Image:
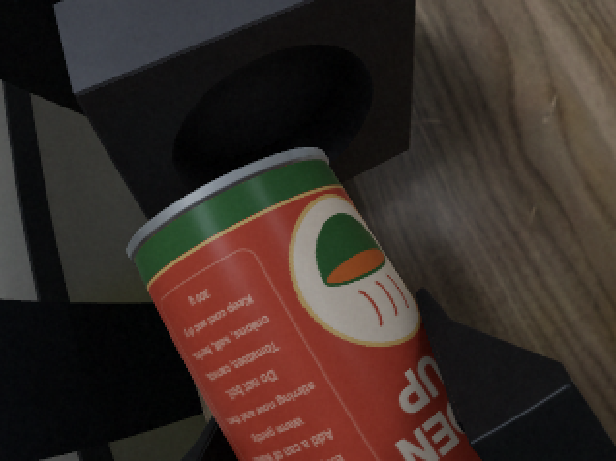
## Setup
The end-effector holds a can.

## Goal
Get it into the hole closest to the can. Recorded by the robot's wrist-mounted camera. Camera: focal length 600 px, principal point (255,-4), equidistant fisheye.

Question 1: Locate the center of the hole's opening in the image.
(278,131)
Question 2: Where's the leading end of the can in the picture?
(228,207)
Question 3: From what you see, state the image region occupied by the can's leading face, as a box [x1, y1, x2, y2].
[126, 146, 324, 258]
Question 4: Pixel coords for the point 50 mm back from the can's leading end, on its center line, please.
(310,351)
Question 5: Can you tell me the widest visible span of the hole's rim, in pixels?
219 px
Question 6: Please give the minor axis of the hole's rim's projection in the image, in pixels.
130 px
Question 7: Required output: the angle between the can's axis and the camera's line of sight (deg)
76 deg
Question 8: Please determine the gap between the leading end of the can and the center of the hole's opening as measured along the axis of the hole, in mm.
13 mm
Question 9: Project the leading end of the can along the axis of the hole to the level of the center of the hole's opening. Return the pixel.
(213,176)
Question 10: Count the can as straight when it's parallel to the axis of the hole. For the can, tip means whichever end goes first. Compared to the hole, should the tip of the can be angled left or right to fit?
Right.
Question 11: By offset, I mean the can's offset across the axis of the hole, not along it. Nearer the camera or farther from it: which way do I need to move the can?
Nearer the camera.
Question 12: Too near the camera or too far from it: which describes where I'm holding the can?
Too far from it.
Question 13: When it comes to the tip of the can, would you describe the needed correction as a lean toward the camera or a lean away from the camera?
Away
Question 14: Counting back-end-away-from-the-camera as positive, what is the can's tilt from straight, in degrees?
18 degrees
